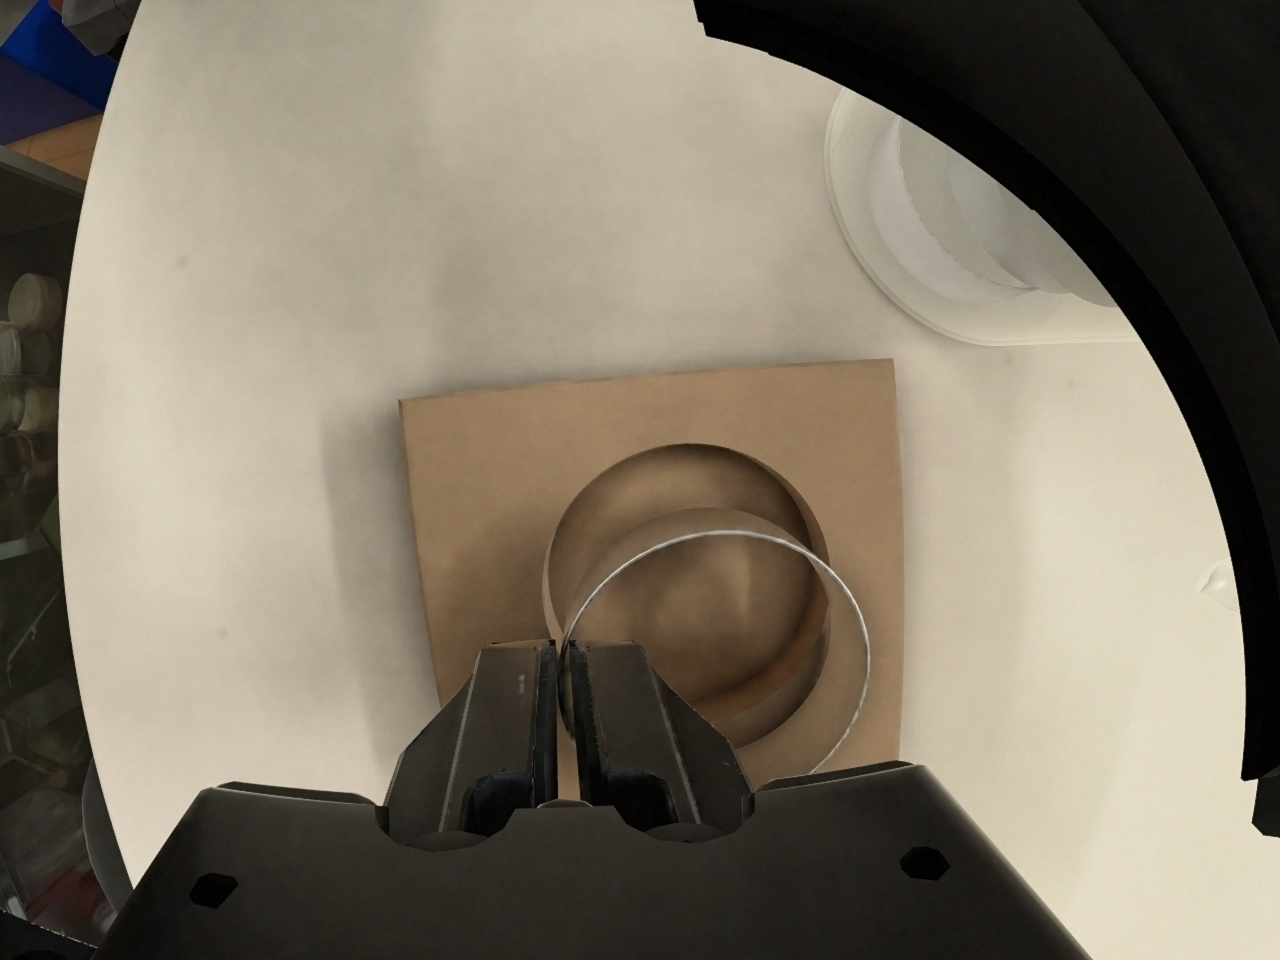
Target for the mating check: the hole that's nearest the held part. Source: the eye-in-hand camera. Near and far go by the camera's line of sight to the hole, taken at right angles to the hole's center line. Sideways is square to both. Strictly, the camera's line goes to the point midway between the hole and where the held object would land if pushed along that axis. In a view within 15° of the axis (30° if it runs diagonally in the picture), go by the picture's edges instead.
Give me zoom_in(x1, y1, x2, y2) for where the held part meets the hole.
zoom_in(450, 340, 1050, 940)
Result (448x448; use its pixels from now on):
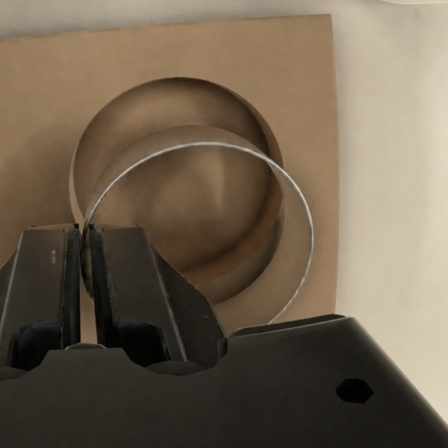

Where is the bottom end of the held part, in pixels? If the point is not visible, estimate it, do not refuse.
[188, 225]

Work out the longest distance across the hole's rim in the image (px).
217

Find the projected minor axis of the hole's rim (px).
207

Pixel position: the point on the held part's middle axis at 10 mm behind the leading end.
[195, 243]

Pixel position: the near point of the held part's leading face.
[151, 132]

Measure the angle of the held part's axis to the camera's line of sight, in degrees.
23.8

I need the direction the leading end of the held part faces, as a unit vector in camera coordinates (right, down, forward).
[-0.05, -0.14, 0.99]

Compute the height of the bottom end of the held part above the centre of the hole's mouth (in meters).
0.0016

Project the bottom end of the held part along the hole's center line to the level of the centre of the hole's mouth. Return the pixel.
[188, 223]

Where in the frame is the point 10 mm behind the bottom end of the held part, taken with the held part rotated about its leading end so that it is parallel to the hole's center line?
[194, 241]

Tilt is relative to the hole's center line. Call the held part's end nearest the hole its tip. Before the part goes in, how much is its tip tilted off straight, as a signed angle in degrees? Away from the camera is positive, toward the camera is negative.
-3.4°

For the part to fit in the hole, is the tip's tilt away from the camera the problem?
No

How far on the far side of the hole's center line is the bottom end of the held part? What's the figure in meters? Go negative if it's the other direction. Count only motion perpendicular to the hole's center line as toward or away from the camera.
0.0090

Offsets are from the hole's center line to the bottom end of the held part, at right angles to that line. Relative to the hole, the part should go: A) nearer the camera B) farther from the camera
A

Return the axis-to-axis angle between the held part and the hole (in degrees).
3.4
